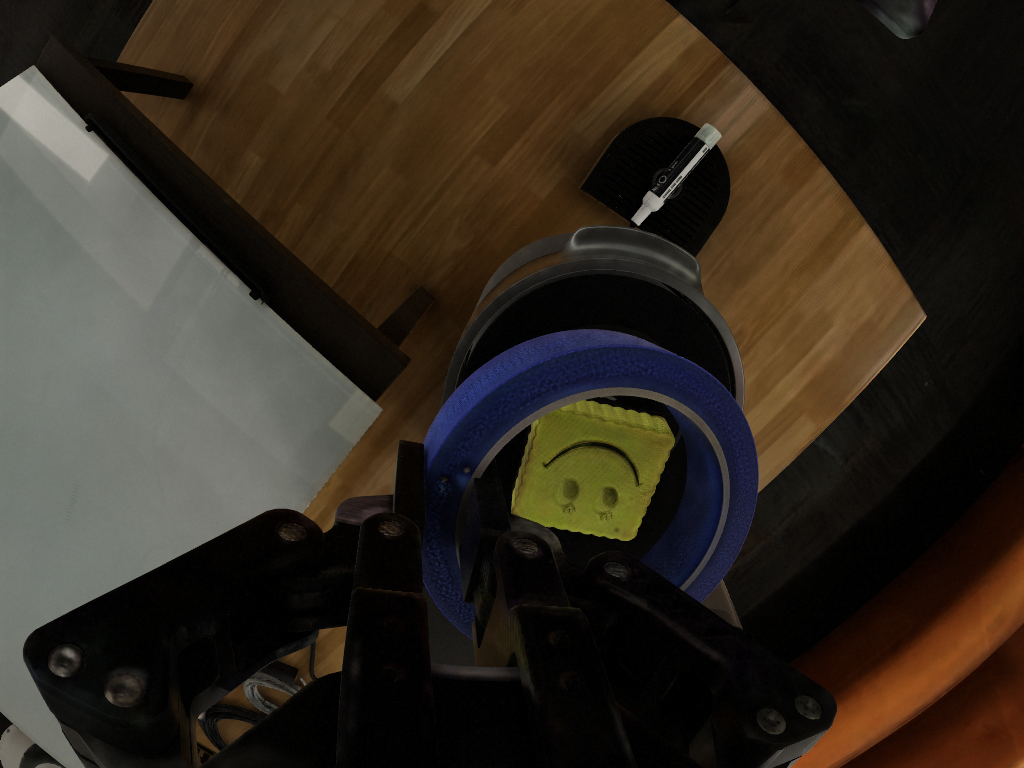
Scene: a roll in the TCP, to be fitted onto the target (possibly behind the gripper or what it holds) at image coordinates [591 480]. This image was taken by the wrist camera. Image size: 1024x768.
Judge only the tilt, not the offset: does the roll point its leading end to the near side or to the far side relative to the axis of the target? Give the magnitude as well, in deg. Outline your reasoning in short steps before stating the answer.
Leading end at [578, 491]
20 mm back along its center line: [598, 522]
If it were straight, that would be at [583, 529]
The difference has a component of 3.5 px to the near side
At about 2.78 px/mm, that's 3.5 / 2.78 = 1.3 mm
Its tail end leans asin(1.3 / 20) = 4° that way, so its leading end points to the far side
Final answer: Far side, 4 degrees

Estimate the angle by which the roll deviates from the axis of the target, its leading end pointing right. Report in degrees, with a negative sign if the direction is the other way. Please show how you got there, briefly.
Leading end at [578, 491]
20 mm back along its center line: [598, 522]
If it were straight, that would be at [583, 529]
The difference has a component of 15.5 px right
At about 3.53 px/mm, that's 15.5 / 3.53 = 4.4 mm
Its tail end leans asin(4.4 / 20) = 13° that way, so its leading end points left
Final answer: -13

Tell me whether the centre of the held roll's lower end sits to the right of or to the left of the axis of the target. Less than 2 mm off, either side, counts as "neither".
Left

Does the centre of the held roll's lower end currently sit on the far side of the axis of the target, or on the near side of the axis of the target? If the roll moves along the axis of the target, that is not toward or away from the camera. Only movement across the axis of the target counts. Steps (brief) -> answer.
Leading end at [578, 491], target at [591, 480]
Gap along the axis ≈ 24.5 mm
Pushed straight on, it lands at [573, 454]
Its miss has a component of 28.5 px to the near side
Scale that way ≈ 2.37 px/mm
Offset = 28.5 / 2.37 = 12.0 mm
Final answer: Near side

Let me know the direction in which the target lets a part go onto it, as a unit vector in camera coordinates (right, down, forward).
[0.04, -0.36, 0.93]

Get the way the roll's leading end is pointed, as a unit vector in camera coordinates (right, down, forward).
[-0.17, -0.26, 0.95]

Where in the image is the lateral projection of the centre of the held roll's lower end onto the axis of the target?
[598, 518]

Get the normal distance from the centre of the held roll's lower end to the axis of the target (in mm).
13.0 mm
